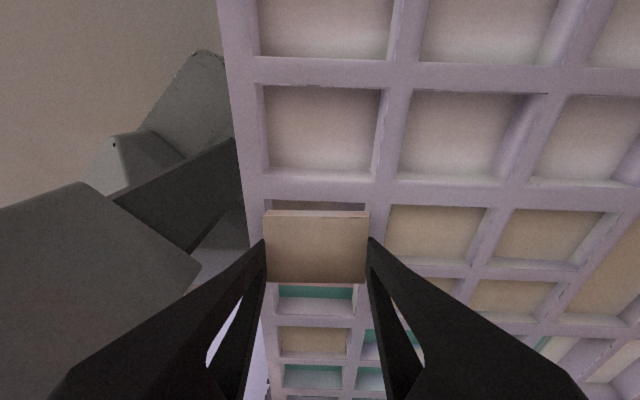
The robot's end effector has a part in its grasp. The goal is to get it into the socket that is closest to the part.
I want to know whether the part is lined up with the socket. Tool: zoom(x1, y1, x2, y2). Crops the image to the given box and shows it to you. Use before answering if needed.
zoom(240, 130, 460, 350)
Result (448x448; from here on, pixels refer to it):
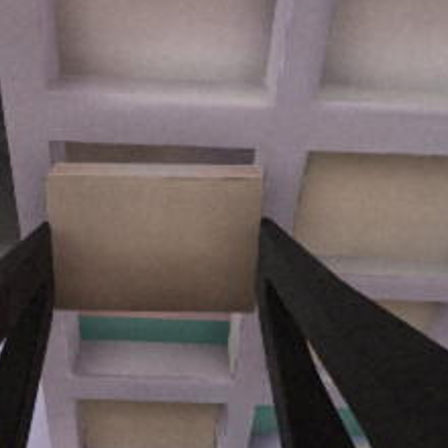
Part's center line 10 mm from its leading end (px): [154, 247]
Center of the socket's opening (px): [157, 211]
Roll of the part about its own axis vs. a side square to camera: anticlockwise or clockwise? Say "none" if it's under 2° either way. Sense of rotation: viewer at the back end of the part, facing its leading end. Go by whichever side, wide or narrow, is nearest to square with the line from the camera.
Anticlockwise
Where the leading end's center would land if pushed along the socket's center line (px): [156, 218]
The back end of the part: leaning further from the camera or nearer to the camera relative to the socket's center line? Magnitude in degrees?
Nearer, 11°
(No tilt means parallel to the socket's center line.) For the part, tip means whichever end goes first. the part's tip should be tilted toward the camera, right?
yes
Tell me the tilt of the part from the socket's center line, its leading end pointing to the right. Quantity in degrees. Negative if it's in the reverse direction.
0
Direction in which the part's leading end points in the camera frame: [0.01, -0.26, 0.97]
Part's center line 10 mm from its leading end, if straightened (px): [154, 254]
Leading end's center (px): [155, 229]
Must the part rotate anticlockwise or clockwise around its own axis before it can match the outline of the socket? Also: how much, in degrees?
Clockwise, 2°
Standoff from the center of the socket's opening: 5.0 mm
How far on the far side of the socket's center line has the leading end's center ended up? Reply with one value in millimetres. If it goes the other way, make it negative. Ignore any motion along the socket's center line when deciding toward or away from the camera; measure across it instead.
2.5
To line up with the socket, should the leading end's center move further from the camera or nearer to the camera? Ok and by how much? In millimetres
Nearer, 2.5 mm
